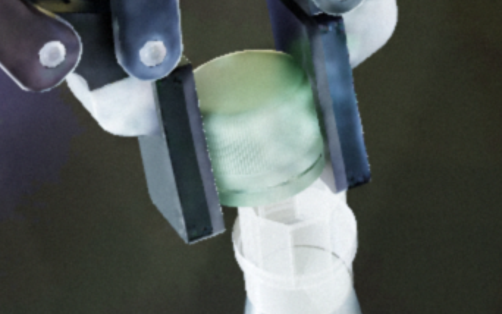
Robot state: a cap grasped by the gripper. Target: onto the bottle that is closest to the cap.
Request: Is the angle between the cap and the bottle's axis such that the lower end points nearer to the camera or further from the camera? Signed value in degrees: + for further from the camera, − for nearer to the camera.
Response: -13

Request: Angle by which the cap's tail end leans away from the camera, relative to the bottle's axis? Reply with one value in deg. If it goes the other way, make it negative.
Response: 13
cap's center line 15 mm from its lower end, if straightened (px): (255, 114)
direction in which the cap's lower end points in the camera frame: [0.20, 0.83, 0.51]
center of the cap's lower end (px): (260, 171)
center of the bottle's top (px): (290, 192)
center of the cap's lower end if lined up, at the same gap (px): (287, 156)
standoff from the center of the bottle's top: 9.7 mm

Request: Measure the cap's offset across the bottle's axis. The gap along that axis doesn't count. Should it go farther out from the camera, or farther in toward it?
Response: Farther out from the camera, 3.4 mm.

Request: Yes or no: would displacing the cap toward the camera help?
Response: No
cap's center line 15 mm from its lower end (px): (246, 104)
